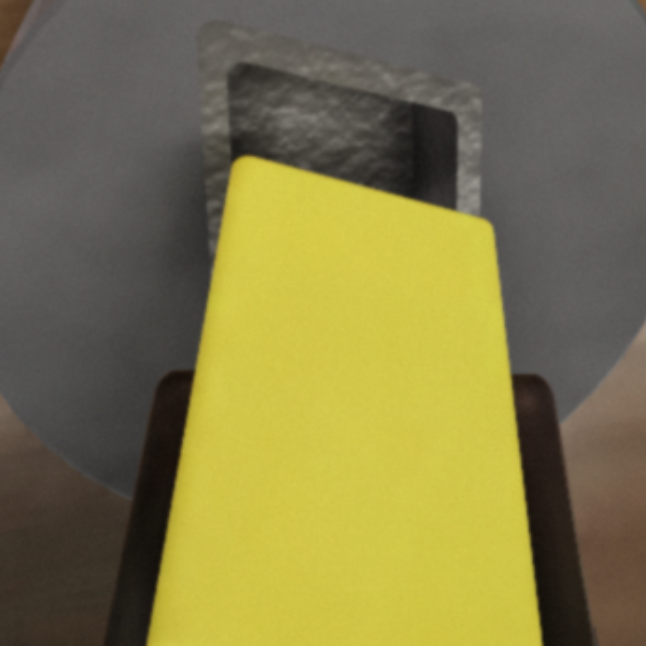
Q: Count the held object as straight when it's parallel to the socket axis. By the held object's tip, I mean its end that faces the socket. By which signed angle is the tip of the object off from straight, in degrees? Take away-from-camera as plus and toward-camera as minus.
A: -17°

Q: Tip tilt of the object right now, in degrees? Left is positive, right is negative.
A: -16°
